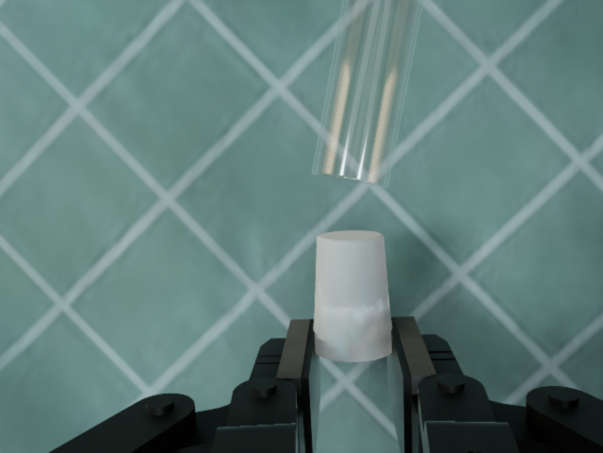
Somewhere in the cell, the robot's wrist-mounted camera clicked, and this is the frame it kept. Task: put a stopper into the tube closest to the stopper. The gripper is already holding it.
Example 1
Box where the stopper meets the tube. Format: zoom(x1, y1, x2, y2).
zoom(230, 160, 470, 400)
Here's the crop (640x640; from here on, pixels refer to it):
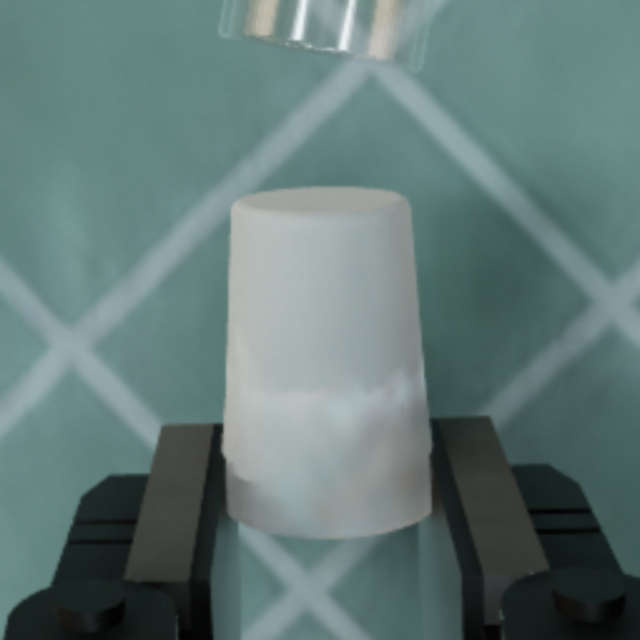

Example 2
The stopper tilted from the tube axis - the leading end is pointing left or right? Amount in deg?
Left, 12.0 degrees

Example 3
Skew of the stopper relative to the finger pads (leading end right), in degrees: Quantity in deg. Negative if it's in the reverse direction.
0.5

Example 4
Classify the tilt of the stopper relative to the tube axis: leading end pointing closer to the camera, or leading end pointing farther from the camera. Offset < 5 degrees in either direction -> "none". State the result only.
none

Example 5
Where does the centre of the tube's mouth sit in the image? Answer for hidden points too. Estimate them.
(319, 52)

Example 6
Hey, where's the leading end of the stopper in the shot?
(320, 198)

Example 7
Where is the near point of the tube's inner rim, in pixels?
(318, 52)

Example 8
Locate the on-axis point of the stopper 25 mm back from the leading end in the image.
(327, 470)

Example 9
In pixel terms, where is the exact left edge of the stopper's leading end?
(230, 200)

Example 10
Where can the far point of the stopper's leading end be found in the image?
(320, 185)

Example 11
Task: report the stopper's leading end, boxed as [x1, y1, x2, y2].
[230, 185, 410, 212]

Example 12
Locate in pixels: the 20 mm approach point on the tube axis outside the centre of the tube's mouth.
(281, 256)

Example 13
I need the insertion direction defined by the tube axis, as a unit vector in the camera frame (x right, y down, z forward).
[0.18, -0.98, -0.09]

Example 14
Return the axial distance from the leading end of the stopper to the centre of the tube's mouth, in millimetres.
12.7 mm

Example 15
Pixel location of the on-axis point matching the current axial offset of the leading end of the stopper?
(295, 182)

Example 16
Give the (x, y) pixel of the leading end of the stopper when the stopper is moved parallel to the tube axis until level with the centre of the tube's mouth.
(346, 57)
